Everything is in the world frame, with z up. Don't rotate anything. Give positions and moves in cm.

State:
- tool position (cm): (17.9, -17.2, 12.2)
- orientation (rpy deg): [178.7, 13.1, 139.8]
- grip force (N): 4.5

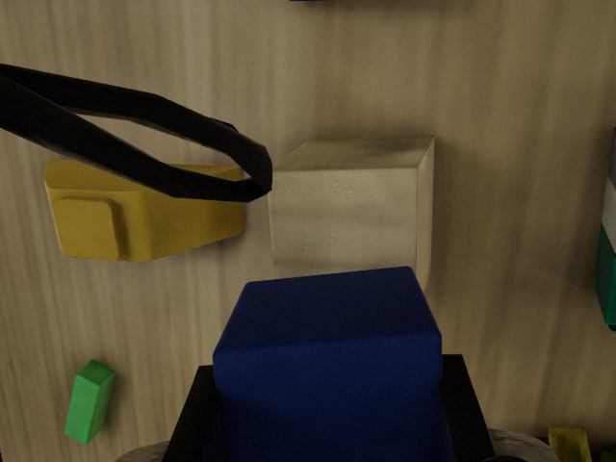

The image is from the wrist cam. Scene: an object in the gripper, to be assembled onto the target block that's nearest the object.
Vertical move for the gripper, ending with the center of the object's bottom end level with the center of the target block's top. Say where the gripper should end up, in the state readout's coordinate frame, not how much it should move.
(17.9, -17.2, 8.5)
